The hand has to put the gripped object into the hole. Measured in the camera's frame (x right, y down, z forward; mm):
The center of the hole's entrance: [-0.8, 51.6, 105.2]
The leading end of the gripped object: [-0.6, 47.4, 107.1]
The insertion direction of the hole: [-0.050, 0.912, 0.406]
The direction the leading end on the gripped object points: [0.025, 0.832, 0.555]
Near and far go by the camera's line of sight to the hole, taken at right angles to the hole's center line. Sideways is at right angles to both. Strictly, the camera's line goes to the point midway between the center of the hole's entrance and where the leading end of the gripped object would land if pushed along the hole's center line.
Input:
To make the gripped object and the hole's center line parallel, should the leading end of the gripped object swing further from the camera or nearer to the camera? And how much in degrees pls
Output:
10° nearer
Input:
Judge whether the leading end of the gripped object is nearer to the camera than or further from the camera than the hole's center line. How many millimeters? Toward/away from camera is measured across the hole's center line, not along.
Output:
3.5 mm further
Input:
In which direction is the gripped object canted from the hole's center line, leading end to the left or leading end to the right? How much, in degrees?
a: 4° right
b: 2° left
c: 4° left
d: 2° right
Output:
a
